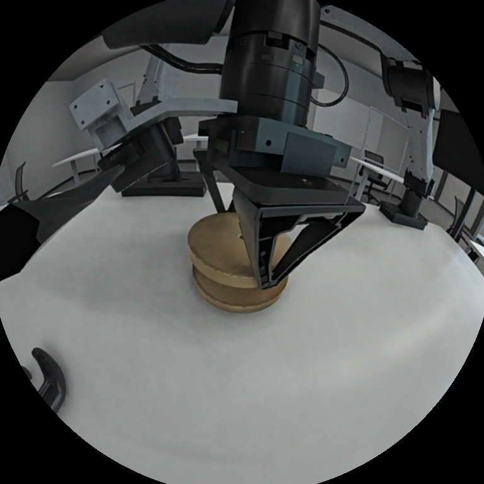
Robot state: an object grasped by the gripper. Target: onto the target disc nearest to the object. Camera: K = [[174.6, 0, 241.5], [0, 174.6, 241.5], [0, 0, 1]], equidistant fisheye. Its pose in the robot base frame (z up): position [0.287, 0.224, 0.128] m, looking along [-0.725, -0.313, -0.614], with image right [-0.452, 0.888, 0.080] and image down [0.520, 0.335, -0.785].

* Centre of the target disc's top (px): (241, 264)
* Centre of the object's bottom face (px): (240, 247)
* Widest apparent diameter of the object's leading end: 103 px
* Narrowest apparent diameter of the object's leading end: 66 px
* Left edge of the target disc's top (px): (193, 259)
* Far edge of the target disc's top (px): (244, 235)
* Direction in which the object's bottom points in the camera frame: [-0.14, 0.80, 0.59]
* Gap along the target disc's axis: 18 mm
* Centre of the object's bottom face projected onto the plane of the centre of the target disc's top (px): (239, 261)
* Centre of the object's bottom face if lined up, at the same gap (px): (242, 249)

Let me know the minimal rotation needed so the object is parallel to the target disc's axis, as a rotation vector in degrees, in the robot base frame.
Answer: [3, 3, 0]

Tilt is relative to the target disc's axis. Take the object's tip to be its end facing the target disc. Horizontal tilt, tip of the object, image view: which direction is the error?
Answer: Left

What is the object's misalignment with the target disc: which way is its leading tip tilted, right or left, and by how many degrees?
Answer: Left, 4 degrees

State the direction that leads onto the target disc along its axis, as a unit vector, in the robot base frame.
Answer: [0.00, 0.00, -1.00]

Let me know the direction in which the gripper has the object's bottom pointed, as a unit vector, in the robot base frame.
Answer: [0.06, -0.04, -1.00]

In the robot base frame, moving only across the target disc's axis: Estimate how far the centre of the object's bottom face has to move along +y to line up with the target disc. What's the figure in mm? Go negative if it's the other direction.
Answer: 3

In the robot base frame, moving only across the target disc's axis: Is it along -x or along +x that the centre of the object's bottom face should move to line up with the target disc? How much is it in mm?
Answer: +x, 2 mm

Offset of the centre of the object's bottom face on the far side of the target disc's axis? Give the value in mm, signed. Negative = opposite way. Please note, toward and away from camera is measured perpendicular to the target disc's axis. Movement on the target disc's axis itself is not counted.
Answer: 3

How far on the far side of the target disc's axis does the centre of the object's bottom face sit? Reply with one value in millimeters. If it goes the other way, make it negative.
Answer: 3

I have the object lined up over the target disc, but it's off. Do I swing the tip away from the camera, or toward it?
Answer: Away from the camera.

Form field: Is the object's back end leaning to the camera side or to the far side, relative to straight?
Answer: The back end leans 2° to the far side.
